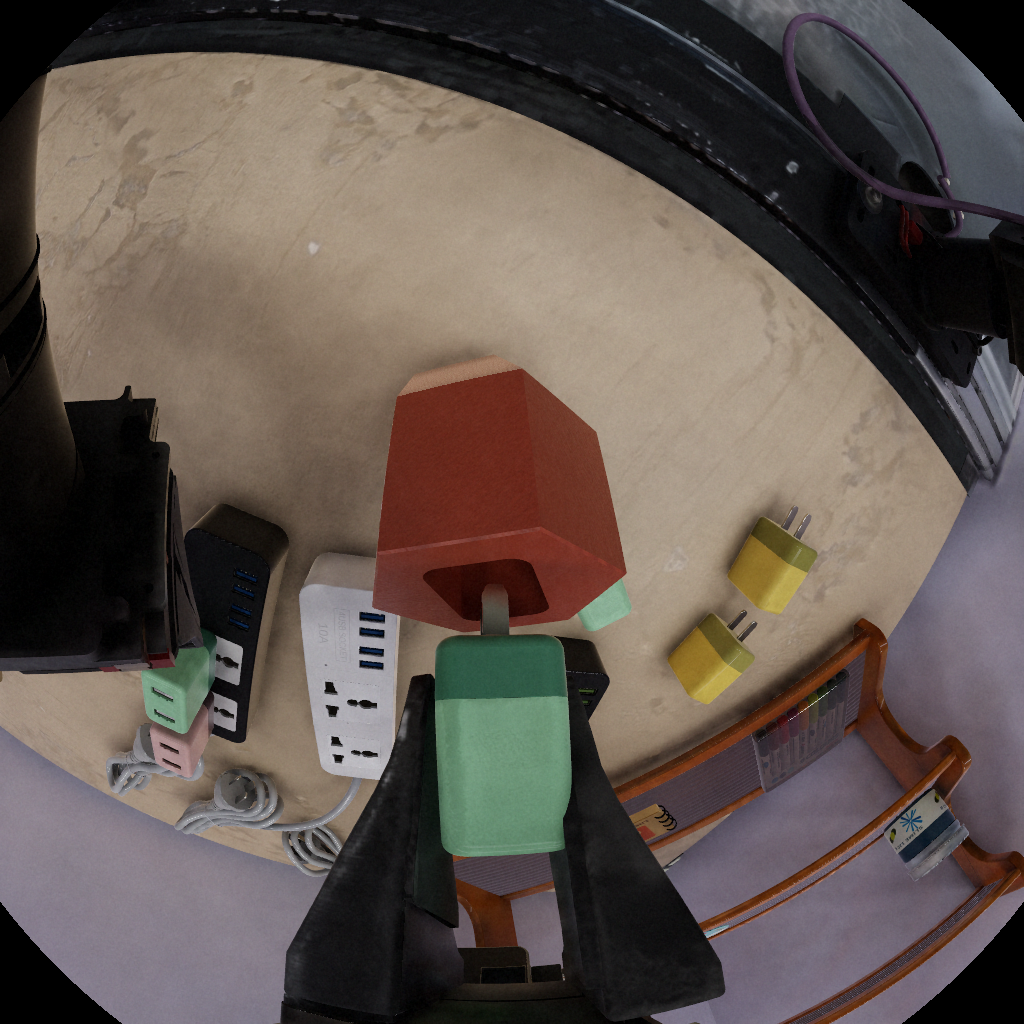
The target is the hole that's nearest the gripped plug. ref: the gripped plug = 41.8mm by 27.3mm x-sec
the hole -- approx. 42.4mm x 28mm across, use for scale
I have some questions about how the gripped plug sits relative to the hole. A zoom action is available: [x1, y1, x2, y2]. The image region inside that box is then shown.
[290, 480, 740, 930]
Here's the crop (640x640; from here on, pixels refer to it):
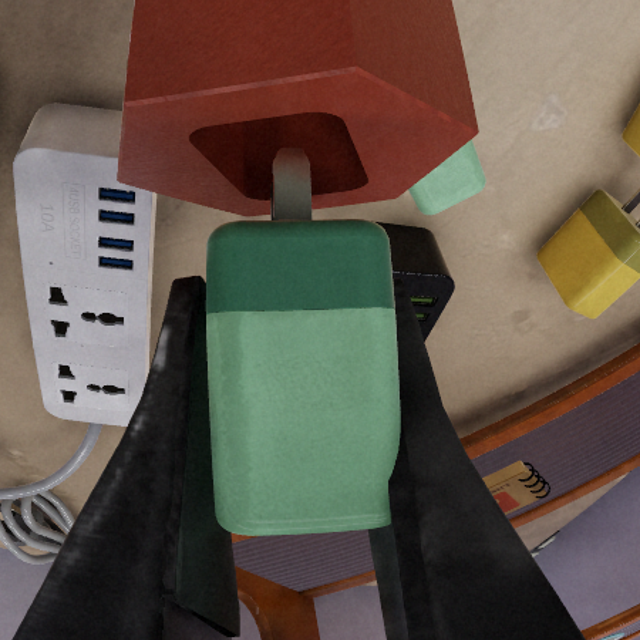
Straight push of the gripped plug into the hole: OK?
Not yet. Twist the gripped plug 18° anticlockwise, as seen from its back end. Move the gripped plug 8.4 mm further from the camera. Then guide it straight in.
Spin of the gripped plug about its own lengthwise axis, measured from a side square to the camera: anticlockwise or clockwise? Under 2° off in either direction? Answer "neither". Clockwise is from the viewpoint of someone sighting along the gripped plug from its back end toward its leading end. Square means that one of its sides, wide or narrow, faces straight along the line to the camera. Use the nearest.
Clockwise
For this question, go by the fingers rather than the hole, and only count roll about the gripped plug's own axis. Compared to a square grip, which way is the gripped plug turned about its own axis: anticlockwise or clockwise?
Clockwise
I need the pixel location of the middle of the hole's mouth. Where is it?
(287, 163)
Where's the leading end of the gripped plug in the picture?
(288, 161)
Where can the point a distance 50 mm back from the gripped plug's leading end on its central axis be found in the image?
(299, 443)
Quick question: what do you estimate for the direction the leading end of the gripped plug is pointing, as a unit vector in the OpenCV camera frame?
[-0.05, -0.86, 0.52]
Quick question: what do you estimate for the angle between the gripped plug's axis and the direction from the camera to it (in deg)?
69°
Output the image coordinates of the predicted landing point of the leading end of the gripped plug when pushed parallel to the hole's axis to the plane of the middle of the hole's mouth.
(287, 147)
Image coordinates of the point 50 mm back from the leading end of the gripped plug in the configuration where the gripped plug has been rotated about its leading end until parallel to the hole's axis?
(303, 443)
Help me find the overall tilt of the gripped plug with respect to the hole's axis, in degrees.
1°
